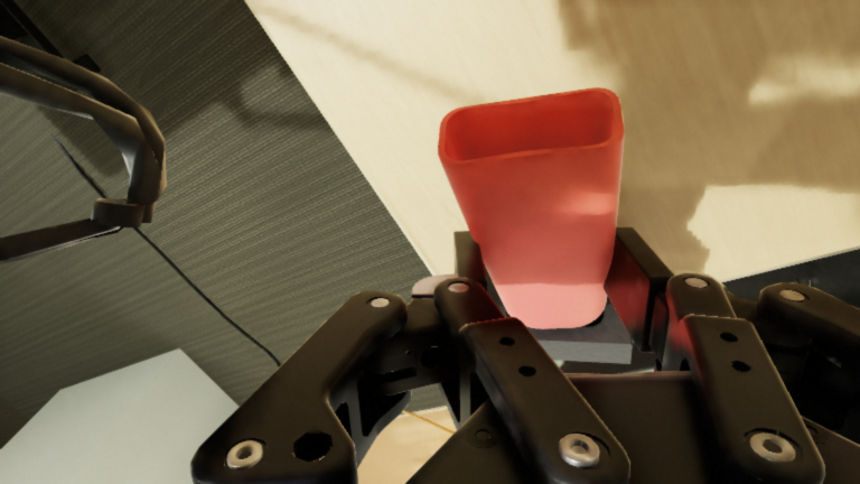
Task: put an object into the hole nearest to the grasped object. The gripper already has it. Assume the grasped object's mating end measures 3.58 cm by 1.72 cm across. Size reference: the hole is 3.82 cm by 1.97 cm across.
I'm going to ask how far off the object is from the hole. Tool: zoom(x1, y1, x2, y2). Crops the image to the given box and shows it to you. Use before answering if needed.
zoom(410, 50, 760, 400)
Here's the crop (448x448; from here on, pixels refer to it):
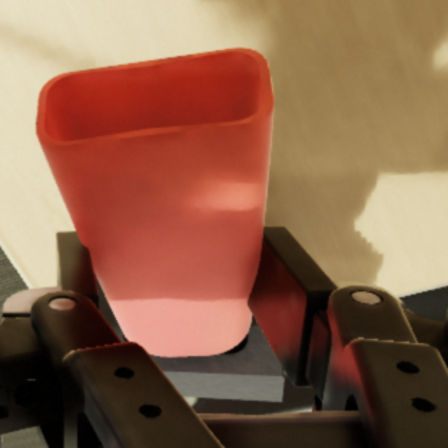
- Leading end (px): (187, 335)
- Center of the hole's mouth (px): (184, 323)
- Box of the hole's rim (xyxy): [122, 295, 248, 354]
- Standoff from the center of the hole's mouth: 2.3 mm
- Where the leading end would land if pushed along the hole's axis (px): (188, 338)
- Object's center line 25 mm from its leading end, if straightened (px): (180, 297)

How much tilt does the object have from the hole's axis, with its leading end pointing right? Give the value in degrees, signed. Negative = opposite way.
0

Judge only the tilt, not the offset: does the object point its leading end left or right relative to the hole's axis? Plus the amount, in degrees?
0°

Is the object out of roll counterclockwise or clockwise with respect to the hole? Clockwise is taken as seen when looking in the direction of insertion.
Counterclockwise

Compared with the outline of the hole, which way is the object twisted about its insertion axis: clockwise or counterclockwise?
It's twisted counterclockwise.

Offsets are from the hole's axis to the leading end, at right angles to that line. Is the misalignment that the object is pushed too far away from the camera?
No

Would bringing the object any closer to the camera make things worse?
Yes
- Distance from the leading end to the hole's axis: 5.3 mm
